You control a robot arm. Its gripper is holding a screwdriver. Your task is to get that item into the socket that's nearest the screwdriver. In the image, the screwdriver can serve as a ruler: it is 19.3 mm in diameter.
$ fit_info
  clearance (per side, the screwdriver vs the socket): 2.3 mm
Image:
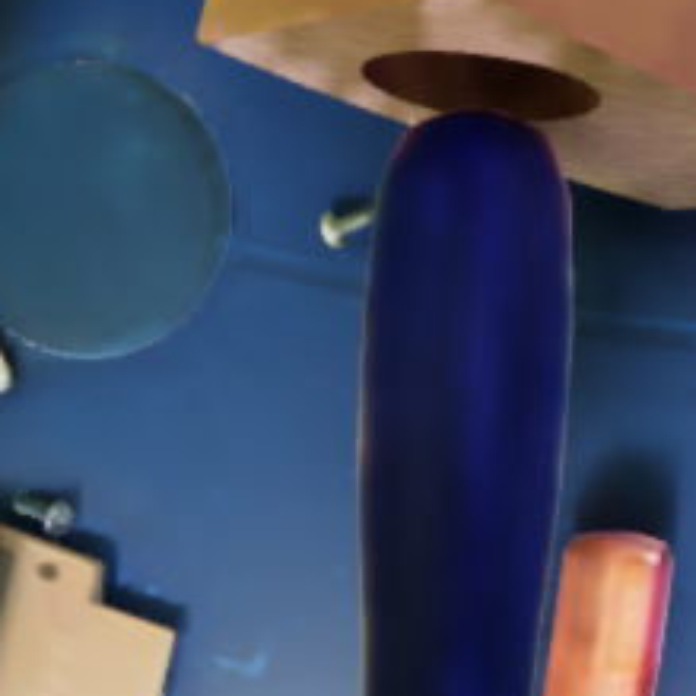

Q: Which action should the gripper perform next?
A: Tilt the screwdriver's tail end 4° to the left and 8° further from the camera, pivoting on its leading end. Shift the screwdriver 0.003 m nearer to the camera. Then guide it straight in.
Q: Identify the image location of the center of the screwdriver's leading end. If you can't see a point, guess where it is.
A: [478, 120]
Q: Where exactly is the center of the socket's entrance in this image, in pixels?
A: [480, 89]
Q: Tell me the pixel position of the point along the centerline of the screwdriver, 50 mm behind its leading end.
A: [451, 621]
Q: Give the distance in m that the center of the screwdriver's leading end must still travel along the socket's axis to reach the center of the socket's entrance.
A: 0.002 m
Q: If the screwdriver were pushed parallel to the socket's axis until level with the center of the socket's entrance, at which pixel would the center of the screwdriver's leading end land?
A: [481, 97]
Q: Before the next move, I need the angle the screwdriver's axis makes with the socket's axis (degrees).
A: 9°
